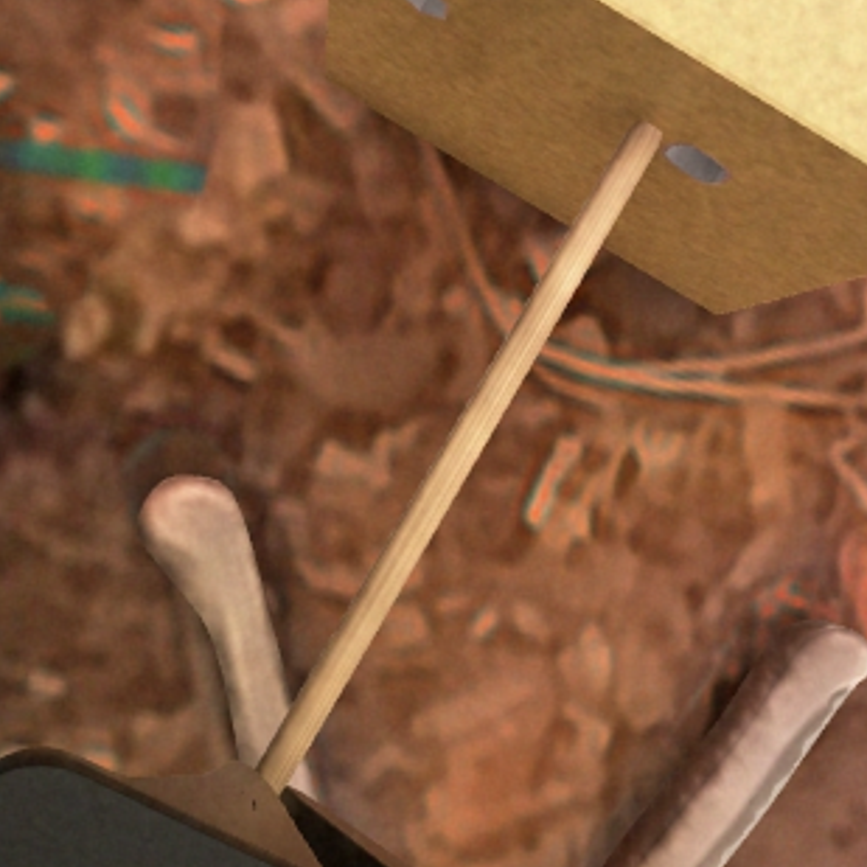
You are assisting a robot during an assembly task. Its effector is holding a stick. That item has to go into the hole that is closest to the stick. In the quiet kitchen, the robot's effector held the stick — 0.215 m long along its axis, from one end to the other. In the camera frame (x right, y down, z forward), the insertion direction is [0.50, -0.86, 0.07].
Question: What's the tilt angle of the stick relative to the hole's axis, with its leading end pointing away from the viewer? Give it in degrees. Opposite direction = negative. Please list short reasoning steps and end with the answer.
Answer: If it were straight, the stick would be seen about 65° from end-on
It's seen about 69° from end-on
Its rear end leans 69 - 65 = 4° away from the viewer, so its leading end points toward the viewer
=> -4
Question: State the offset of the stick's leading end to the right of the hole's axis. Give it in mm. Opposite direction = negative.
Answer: -8.9
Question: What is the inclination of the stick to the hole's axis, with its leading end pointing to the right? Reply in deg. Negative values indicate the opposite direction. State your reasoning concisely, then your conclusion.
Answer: Leading end at (648, 128)
50 mm back along its center line: (482, 414)
If it were straight, that would be at (485, 414)
The difference has a component of 3.3 px to the left
At about 6.75 px/mm, that's 3.3 / 6.75 = 0.5 mm
Its rear end leans asin(0.5 / 50) = 1° that way, so its leading end points to the right
=> +1
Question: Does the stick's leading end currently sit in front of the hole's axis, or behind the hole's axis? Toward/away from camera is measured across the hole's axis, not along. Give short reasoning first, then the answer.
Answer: Leading end at (648, 128), hole at (695, 164)
Gap along the axis ≈ 0.9 mm
Pushed straight in, it lands at (651, 123)
Its miss has a component of 16.7 px toward the viewer
Scale that way ≈ 2.88 px/mm
Offset = 16.7 / 2.88 = 5.8 mm
=> in front
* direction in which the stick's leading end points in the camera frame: [0.50, -0.86, 0.01]
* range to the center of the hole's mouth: 16.0 cm
